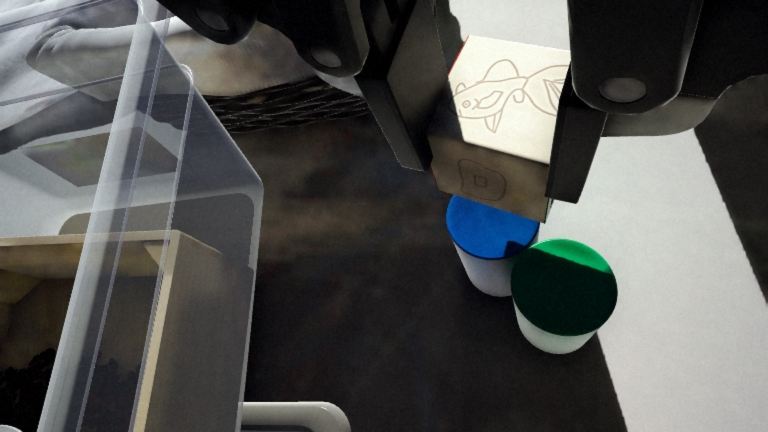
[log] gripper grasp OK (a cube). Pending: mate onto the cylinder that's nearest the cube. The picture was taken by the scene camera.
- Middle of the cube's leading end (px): [508, 161]
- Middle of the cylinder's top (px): [491, 214]
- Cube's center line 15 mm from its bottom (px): [507, 131]
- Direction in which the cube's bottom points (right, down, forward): [0.26, 0.41, 0.88]
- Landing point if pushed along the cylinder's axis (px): [510, 191]

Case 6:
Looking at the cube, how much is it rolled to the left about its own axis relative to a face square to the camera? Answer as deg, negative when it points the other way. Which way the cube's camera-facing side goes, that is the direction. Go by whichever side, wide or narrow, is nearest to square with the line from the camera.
22

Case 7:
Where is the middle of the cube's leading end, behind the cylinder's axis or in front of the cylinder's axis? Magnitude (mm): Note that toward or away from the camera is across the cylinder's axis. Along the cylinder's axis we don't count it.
7.3 mm behind

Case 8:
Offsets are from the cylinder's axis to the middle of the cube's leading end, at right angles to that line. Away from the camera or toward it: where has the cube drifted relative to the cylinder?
Away from it

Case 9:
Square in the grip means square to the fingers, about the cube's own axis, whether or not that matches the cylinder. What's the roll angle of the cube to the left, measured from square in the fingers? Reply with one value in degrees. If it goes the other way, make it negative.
5

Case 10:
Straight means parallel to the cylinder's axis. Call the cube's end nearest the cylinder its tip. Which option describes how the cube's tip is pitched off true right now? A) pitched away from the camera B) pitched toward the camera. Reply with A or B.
B

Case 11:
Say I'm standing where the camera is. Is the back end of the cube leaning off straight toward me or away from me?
Away

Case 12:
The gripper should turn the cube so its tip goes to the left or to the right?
So the tip goes to the right.

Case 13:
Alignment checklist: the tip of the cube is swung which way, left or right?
left
